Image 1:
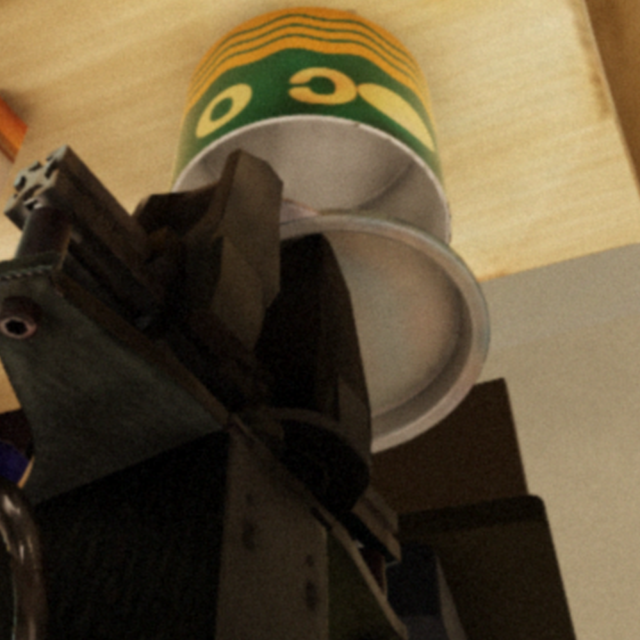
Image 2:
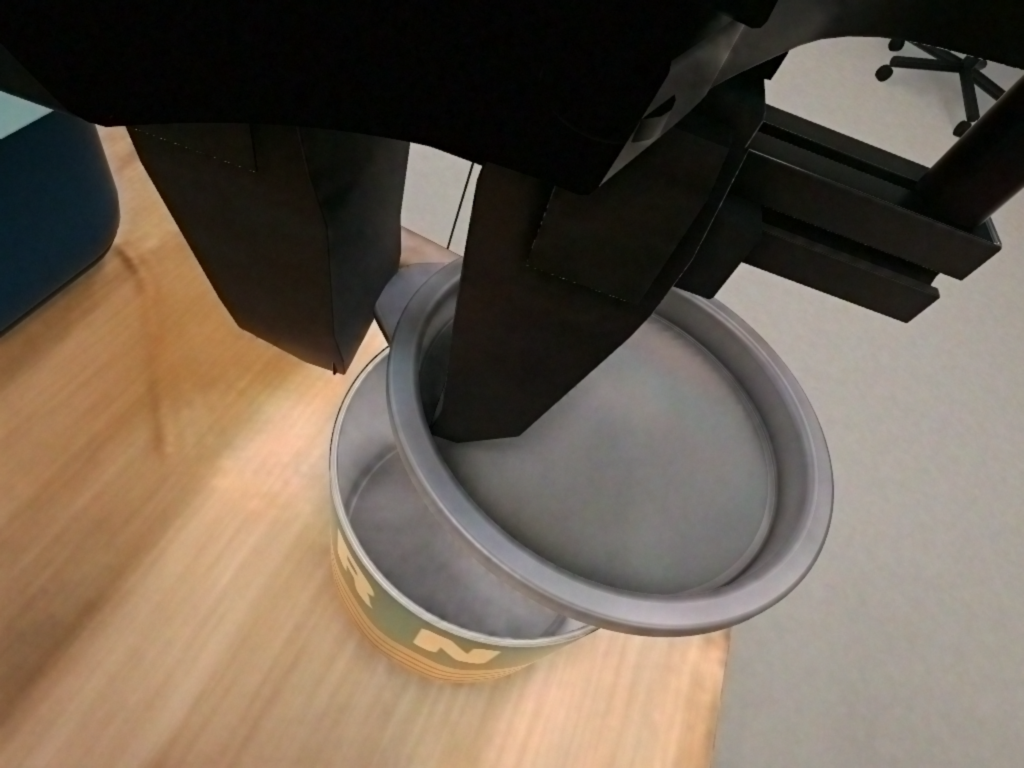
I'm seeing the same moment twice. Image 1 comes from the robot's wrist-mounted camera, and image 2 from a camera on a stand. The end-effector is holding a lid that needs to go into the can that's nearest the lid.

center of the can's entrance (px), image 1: (306, 236)
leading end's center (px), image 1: (325, 322)
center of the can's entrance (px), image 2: (514, 455)
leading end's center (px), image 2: (599, 423)
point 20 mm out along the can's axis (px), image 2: (546, 399)
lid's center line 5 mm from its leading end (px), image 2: (612, 404)
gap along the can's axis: 19.4 mm
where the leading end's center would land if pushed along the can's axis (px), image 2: (560, 473)
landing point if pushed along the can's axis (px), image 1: (324, 263)
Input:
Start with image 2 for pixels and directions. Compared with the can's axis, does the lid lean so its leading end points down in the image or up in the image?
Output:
down
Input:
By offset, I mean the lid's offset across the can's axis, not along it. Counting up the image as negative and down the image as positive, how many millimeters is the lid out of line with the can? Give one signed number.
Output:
+2.7 mm
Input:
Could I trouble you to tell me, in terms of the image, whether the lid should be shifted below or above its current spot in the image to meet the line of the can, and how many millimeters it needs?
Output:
Above, 2.7 mm
